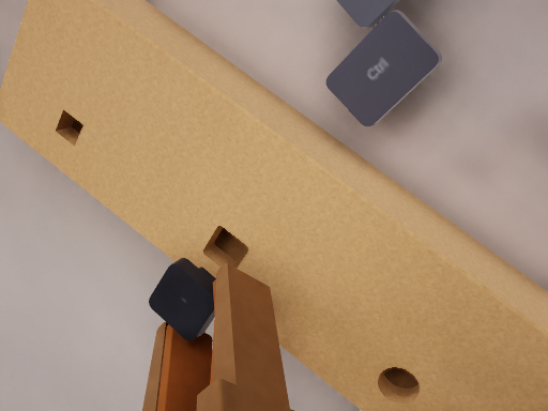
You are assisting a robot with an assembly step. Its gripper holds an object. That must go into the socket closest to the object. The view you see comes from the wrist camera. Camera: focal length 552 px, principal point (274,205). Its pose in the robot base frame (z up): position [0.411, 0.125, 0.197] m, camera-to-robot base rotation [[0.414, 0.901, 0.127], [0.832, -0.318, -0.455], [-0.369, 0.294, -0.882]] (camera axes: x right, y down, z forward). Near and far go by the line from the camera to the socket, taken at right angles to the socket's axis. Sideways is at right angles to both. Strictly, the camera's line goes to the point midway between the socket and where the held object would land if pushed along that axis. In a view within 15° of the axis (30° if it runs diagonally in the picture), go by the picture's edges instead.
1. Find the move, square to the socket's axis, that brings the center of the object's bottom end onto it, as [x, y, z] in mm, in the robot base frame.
[-5.3, 3.0, 0.0]
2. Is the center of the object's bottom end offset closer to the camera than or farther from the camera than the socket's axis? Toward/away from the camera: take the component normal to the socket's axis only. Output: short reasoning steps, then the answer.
Leading end at (205,287), socket at (225,250)
Gap along the axis ≈ 11.5 mm
Pushed straight in, it lands at (224,270)
Its miss has a component of 13.3 px farther from the camera
Scale that way ≈ 2.93 px/mm
Offset = 13.3 / 2.93 = 4.5 mm
=> Farther
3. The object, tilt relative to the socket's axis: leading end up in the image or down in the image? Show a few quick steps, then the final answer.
Leading end at (205,287)
10 mm back along its center line: (184,300)
If it were straight, that would be at (186,304)
The difference has a component of 4.0 px up in the image
At about 4.05 px/mm, that's 4.0 / 4.05 = 1.0 mm
Its tail end leans asin(1.0 / 10) = 6° that way, so its leading end points down in the image
=> Down
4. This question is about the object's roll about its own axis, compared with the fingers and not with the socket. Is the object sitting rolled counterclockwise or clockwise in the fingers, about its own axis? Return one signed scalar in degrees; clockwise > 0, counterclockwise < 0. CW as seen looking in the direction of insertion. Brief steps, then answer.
Across its leading end, its midline runs from (193,277) to (217,298)
Square in the fingers, that would run from (195,275) to (215,300)
So it's rolled about 11° counterclockwise
=> -11
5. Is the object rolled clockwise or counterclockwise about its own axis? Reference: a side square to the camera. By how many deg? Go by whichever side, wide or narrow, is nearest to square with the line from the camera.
Counterclockwise, 21°
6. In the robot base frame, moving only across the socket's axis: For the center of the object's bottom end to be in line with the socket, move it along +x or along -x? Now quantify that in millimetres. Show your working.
Move down in the image ≈ -4.1 mm, along [0.95, 0.31, 0.00]
Move farther from the camera ≈ -4.5 mm, along [0.31, -0.95, 0.00]
x: -4.1 × 0.95 + -4.5 × 0.31 = -5.3 mm
=> -x, 5.3 mm
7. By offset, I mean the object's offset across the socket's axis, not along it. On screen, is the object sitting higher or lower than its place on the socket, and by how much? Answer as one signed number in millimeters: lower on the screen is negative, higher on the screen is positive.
-4.1 mm
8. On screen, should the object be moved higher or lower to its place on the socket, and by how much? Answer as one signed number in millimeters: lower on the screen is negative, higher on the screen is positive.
+4.1 mm
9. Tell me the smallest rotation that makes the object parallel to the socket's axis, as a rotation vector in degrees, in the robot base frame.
[2, 7, 0]
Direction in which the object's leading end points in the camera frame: [0.39, -0.18, 0.90]
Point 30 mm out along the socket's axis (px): (167,298)
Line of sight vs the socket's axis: 35°
